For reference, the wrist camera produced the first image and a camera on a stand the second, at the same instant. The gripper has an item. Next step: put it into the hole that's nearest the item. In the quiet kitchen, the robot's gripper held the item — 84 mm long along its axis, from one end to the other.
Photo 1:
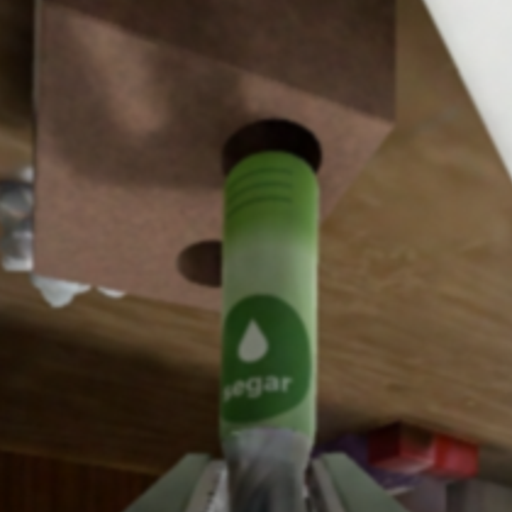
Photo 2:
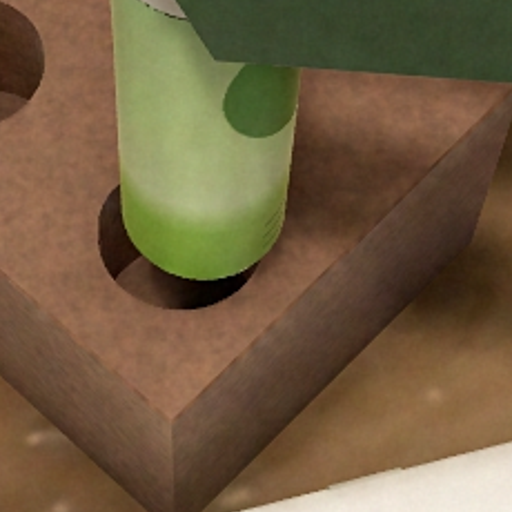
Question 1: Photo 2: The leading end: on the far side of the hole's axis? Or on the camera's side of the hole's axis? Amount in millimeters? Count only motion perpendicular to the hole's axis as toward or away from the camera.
1 mm to the camera's side

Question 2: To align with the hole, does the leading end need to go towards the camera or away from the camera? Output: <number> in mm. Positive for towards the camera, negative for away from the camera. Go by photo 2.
-1
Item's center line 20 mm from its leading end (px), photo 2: (205, 128)
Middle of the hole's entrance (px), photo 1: (270, 161)
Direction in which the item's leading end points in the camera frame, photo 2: [0.15, 0.43, 0.89]
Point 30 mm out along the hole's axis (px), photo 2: (178, 106)
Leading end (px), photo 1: (270, 184)
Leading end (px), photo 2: (202, 212)
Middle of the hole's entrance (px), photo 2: (180, 232)

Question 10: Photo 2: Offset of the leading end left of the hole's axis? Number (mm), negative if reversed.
-3

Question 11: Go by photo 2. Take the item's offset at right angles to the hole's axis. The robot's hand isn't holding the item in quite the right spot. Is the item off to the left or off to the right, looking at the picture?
It's off to the right.
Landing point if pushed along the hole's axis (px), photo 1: (270, 150)

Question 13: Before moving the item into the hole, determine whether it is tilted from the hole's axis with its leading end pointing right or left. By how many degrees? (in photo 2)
1 deg left
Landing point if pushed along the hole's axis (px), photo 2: (202, 239)
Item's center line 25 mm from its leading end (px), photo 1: (270, 306)

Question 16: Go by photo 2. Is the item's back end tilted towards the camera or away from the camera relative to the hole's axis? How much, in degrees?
1 deg towards
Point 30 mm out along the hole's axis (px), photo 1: (270, 305)
